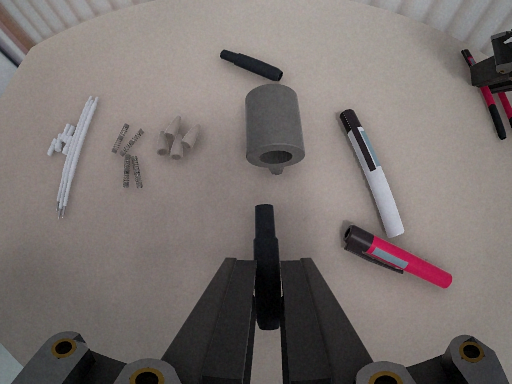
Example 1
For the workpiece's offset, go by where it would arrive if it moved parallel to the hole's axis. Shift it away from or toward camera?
Away

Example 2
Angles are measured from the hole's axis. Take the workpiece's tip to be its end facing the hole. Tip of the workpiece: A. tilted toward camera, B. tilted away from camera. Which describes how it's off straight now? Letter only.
B

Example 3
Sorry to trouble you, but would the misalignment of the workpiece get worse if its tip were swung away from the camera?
Yes

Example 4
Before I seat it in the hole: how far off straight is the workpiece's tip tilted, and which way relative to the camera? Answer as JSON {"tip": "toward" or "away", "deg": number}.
{"tip": "away", "deg": 4}

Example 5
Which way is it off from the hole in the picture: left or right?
Left

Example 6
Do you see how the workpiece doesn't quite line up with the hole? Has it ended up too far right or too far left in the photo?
It's ended up too far left.

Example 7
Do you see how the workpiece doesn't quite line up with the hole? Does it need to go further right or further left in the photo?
It needs to go further right.
